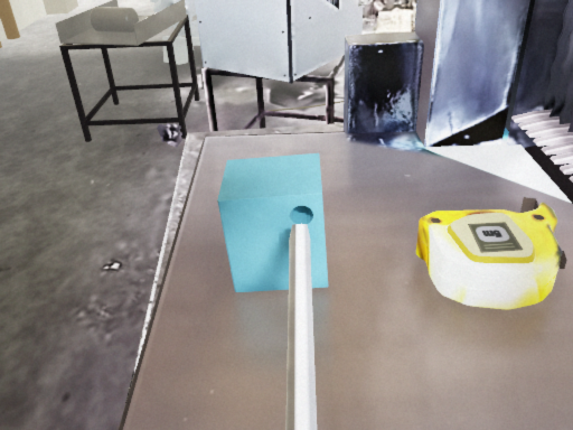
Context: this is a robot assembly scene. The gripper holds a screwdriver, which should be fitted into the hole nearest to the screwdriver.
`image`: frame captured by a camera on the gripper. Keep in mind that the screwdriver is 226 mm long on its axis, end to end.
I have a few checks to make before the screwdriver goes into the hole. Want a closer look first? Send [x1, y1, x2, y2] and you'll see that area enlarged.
[240, 150, 360, 270]
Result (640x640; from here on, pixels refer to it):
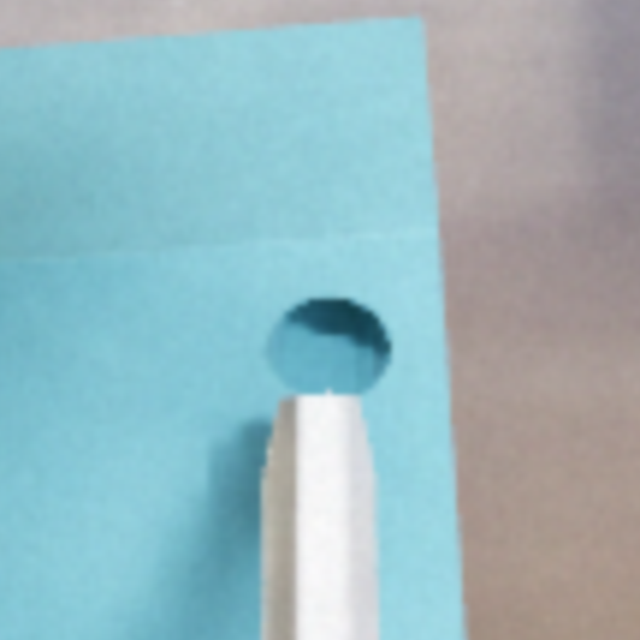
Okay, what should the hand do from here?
Shift the screwdriver 3.9 mm away from the camera. Then guide it straight in.
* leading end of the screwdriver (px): [318, 398]
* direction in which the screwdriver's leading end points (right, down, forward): [0.03, -0.52, 0.86]
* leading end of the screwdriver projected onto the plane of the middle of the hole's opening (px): [318, 309]
